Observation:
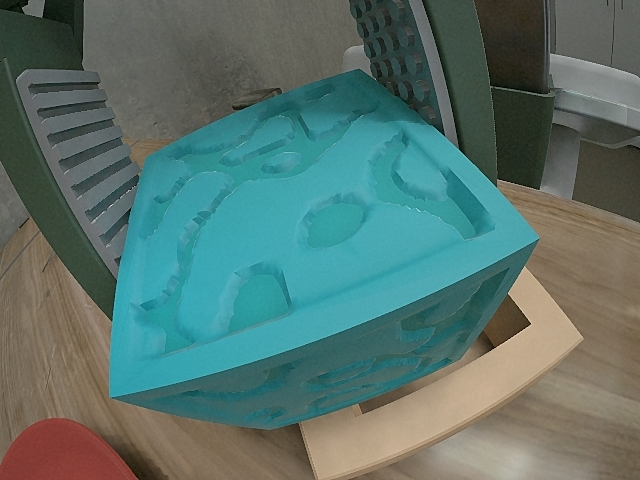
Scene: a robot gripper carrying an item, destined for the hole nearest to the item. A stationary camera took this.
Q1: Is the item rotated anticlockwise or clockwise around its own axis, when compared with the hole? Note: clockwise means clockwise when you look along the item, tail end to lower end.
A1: clockwise

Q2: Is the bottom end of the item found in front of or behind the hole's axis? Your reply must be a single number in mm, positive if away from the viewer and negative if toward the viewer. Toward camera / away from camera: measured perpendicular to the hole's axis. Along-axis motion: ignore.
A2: -3.5

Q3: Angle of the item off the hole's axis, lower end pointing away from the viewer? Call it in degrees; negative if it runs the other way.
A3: +8

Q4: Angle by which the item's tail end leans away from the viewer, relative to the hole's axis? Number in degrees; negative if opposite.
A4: -8

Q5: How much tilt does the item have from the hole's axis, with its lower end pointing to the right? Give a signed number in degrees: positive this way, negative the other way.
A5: -1

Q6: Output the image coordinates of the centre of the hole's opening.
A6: (407, 296)

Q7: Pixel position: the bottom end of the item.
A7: (334, 314)

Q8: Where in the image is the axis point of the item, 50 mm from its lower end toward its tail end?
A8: (263, 174)

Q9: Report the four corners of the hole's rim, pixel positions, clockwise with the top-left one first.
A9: (301, 268), (436, 211), (531, 324), (355, 417)

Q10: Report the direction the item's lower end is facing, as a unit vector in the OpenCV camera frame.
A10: [0.24, 0.58, 0.78]

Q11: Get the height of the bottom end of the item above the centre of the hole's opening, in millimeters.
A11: 5.7 mm

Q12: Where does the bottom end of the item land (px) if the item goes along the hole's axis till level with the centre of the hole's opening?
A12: (338, 323)

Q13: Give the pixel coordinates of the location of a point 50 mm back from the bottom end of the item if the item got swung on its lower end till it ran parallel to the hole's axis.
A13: (262, 151)
